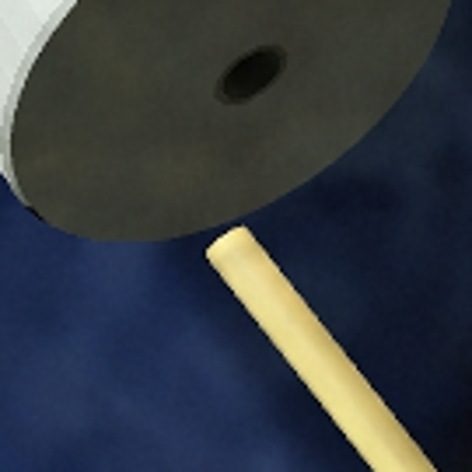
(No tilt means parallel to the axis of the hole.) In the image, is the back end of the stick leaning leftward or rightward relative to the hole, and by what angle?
Rightward, 3°
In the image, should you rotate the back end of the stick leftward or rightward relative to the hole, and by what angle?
Leftward, 3°
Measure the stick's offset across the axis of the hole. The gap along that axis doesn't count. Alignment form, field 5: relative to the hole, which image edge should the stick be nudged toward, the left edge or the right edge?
Right edge
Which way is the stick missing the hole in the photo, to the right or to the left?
It's missing it to the left.
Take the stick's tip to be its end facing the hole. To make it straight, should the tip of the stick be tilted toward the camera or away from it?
The tip should be tilted 15° away from the camera.
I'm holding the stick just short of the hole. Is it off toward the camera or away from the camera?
It's off away from the camera.
